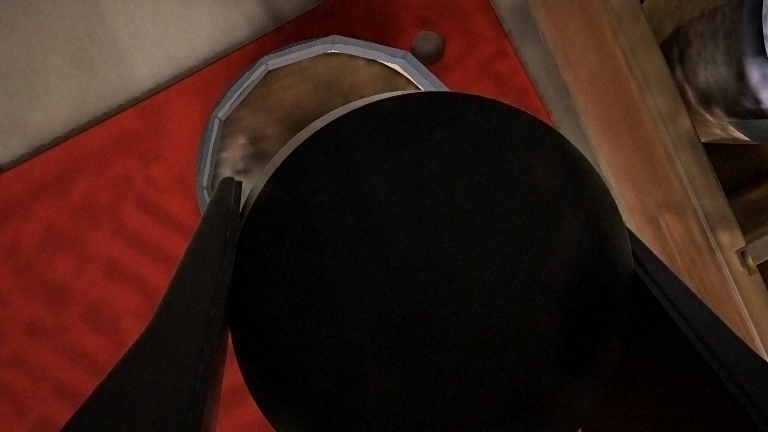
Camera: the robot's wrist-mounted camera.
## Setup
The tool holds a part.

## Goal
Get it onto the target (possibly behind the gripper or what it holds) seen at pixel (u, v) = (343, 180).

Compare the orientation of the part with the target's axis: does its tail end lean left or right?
right
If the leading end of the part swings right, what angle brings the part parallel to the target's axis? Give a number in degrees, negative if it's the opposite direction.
4
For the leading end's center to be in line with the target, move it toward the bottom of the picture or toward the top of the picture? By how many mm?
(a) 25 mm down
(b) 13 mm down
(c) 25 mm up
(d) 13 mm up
d
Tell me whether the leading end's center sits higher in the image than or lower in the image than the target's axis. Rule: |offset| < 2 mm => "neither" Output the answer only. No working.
lower
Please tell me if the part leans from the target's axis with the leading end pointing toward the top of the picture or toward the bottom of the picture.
up
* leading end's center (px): (419, 280)
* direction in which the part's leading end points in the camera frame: [-0.17, -0.13, 0.98]
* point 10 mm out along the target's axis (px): (347, 183)
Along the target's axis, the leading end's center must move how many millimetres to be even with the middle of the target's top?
Hard to tell when looking along the axis: roughly 16 to 31 mm. A look from the side would settle it.
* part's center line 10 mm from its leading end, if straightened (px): (431, 292)
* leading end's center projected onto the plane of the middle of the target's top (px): (399, 259)
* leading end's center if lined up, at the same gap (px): (352, 186)
